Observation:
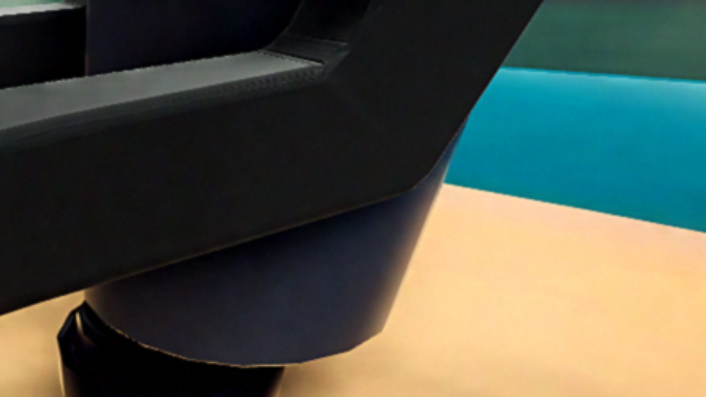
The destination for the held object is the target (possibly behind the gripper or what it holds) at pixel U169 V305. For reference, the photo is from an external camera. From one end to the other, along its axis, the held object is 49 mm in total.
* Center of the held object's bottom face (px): [226, 287]
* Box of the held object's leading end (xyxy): [82, 229, 388, 370]
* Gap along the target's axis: 2 mm
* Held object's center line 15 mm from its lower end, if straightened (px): [245, 139]
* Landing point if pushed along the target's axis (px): [225, 301]

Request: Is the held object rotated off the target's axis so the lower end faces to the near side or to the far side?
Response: Near side

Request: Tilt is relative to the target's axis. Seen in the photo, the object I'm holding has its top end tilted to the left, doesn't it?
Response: No

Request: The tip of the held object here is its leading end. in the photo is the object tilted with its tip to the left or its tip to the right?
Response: left
